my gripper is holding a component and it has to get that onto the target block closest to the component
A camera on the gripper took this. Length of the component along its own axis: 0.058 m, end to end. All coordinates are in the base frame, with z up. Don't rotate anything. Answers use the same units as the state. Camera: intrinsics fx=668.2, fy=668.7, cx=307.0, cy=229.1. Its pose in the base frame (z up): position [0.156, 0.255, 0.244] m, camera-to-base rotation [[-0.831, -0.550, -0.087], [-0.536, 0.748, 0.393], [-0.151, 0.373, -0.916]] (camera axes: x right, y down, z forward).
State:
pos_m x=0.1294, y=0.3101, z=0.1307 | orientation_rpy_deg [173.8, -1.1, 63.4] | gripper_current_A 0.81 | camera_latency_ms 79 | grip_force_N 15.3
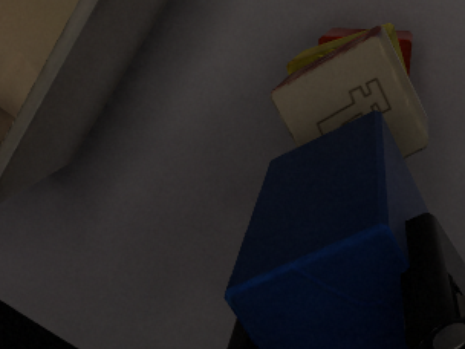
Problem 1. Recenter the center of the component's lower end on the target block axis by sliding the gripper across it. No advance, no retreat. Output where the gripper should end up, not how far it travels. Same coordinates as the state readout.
x=0.1382, y=0.2986, z=0.1307
